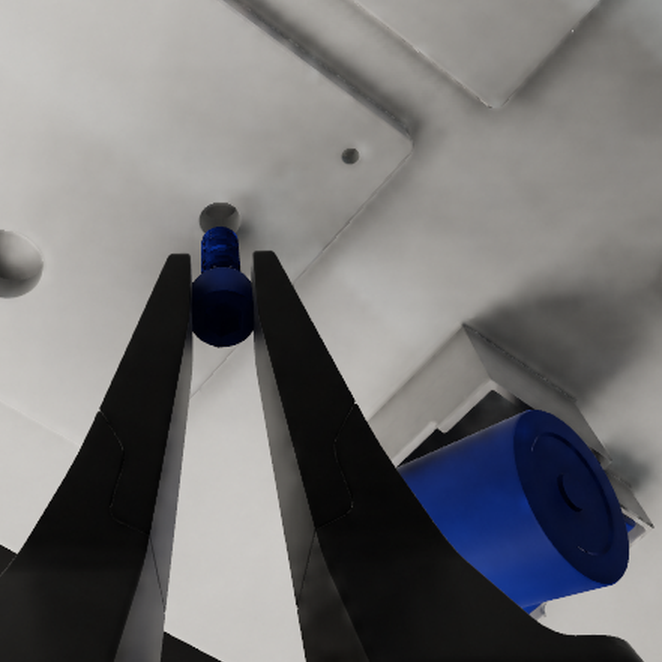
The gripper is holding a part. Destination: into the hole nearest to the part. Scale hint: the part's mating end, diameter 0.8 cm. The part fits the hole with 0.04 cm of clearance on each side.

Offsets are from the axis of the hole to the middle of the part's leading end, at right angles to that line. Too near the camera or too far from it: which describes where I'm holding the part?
Too far from it.
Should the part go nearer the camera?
Yes
